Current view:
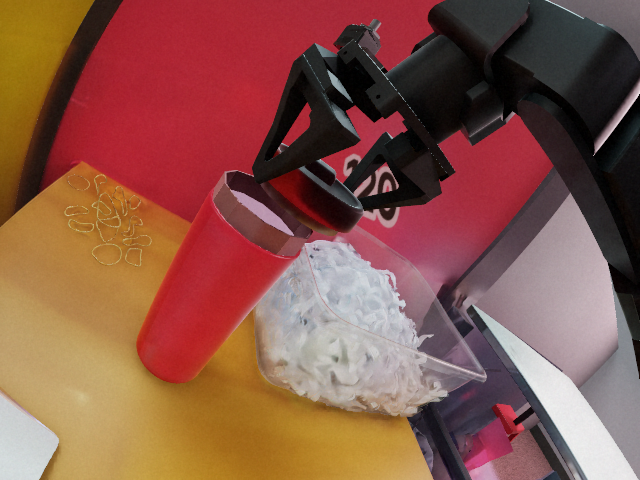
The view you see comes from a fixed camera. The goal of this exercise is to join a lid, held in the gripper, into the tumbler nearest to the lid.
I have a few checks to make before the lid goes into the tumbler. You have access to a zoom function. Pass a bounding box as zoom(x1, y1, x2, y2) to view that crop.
zoom(190, 130, 380, 320)
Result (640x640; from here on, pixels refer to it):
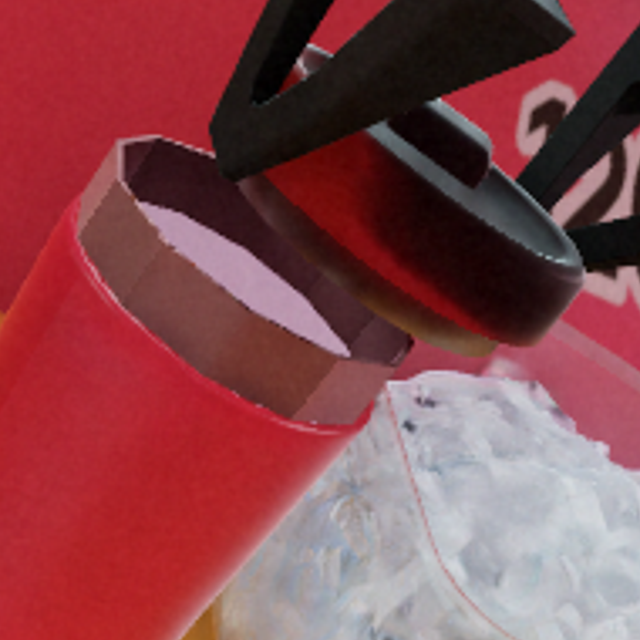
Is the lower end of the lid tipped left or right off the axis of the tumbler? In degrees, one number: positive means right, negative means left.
0
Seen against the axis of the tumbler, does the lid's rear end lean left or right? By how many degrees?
0°
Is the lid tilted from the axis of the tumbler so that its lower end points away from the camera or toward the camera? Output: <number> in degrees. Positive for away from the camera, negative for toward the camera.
-1
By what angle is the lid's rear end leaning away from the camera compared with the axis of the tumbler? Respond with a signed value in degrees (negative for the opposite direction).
+1
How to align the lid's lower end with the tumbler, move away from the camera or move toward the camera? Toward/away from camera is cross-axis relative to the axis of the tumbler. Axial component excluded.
Toward
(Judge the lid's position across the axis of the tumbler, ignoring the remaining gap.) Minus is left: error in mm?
17 mm
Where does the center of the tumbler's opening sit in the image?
(268, 244)
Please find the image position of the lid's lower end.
(365, 248)
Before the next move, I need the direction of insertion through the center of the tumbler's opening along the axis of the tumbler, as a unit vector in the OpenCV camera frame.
[-0.61, 0.73, 0.30]
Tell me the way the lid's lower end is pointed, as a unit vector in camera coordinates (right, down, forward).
[-0.60, 0.74, 0.30]
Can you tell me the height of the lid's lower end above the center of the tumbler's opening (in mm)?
10 mm
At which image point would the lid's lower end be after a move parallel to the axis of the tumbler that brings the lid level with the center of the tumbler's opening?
(339, 281)
